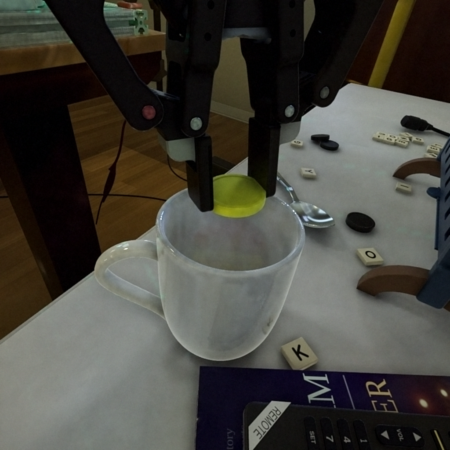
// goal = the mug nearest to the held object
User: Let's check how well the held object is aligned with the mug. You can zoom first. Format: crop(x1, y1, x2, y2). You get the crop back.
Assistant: crop(90, 90, 340, 340)
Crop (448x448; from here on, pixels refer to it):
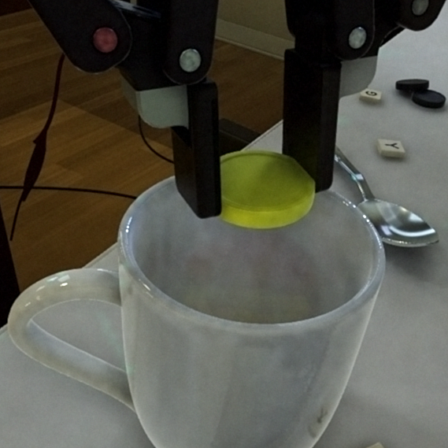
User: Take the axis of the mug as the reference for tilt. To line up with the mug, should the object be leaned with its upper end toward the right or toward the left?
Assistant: Its upper end should be leaned toward the right.
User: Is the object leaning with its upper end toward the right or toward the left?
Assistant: Its upper end is leaning toward the left.
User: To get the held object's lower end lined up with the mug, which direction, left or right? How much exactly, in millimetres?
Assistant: right, 0.3 mm
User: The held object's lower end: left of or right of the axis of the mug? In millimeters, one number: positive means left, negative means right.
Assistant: 0.3
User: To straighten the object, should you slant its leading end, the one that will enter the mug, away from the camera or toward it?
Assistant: toward
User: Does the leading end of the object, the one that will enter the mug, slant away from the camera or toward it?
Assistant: away
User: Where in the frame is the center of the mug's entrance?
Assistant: (253, 232)
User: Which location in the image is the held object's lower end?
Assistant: (257, 194)
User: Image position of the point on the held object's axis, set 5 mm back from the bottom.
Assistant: (258, 180)
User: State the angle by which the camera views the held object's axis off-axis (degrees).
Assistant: 55.2 degrees
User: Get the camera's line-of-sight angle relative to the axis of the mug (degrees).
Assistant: 53.0 degrees
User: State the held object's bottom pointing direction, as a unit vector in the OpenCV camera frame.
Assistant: [-0.04, 0.77, 0.64]
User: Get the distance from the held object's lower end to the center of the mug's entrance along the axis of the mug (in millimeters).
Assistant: 13.7 mm
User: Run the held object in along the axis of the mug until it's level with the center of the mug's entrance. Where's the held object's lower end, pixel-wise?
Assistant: (252, 231)
